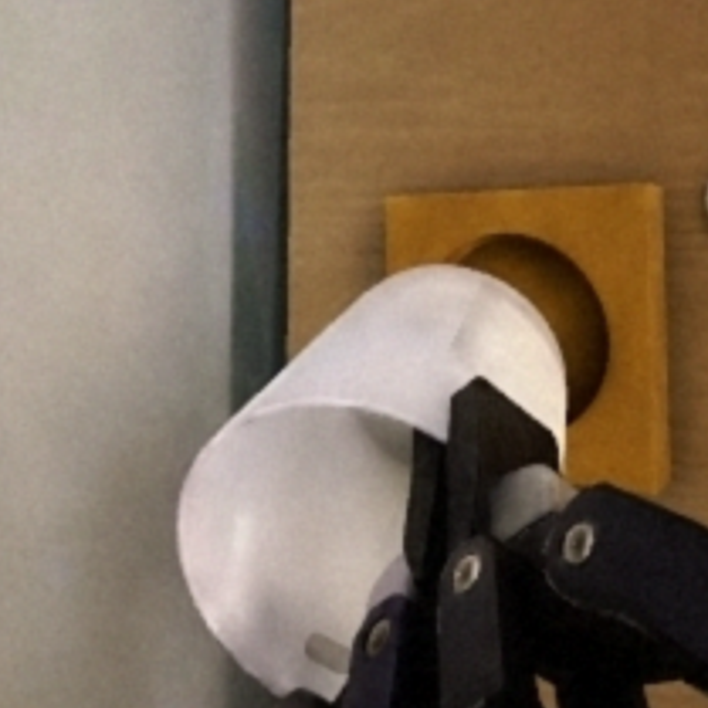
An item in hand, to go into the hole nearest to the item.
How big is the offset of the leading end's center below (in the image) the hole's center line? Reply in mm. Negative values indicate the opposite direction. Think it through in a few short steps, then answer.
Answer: Leading end at [451, 370], hole at [508, 335]
Gap along the axis ≈ 38.9 mm
Pushed straight in, it lands at [505, 353]
Its miss has a component of 16.7 px down in the image
Scale that way ≈ 3.11 px/mm
Offset = 16.7 / 3.11 = 5.4 mm
Answer: 5.4
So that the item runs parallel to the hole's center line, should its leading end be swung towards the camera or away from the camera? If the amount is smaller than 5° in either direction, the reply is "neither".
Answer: Towards
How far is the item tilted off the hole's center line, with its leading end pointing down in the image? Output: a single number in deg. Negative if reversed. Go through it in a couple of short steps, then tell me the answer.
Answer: Leading end at [451, 370]
50 mm back along its center line: [404, 471]
If it were straight, that would be at [350, 402]
The difference has a component of 81.1 px down in the image
At about 4.54 px/mm, that's 81.1 / 4.54 = 17.9 mm
Its rear end leans asin(17.9 / 50) = 21° that way, so its leading end points up in the image
Answer: -21
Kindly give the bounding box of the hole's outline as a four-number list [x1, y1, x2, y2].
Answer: [417, 233, 609, 439]
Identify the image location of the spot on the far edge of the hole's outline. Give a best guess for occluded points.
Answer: [421, 361]
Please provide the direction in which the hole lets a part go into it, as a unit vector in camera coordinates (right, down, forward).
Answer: [0.46, 0.03, 0.89]
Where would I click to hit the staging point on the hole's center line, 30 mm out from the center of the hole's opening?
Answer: [467, 346]
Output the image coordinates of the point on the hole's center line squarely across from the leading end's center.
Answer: [454, 350]
